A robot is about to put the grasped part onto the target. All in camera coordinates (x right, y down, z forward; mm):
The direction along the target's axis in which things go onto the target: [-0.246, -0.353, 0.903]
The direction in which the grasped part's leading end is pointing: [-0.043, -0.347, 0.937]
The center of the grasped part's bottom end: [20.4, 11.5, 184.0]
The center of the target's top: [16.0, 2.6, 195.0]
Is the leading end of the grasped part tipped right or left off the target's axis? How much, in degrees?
Right, 12°
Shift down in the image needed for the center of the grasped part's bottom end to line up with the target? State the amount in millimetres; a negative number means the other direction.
-4.3
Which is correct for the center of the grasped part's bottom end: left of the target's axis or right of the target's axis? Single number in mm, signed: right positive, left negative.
0.9
